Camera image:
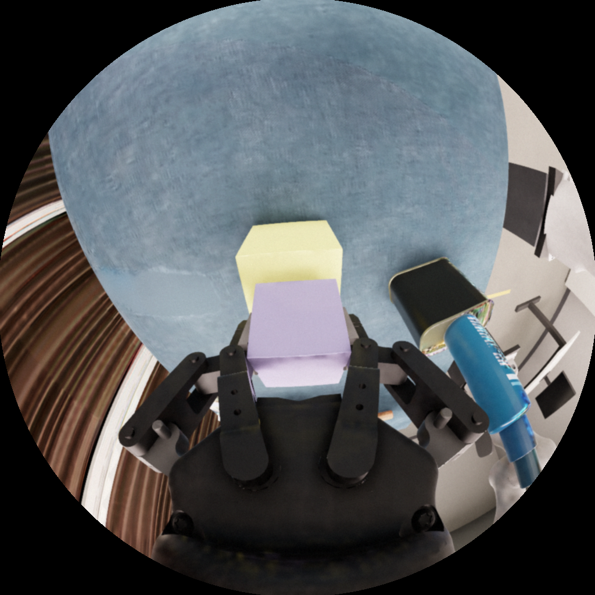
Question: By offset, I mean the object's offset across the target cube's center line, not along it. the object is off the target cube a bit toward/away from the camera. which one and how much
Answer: away, 3.0 mm

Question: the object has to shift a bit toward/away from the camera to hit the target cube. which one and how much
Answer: toward, 3.0 mm

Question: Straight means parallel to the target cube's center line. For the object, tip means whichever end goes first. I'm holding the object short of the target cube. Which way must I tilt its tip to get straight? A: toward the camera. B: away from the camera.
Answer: B

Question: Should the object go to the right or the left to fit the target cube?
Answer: It should go to the left.

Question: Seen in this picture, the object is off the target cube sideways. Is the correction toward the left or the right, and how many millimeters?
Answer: Toward the left, 3.6 mm
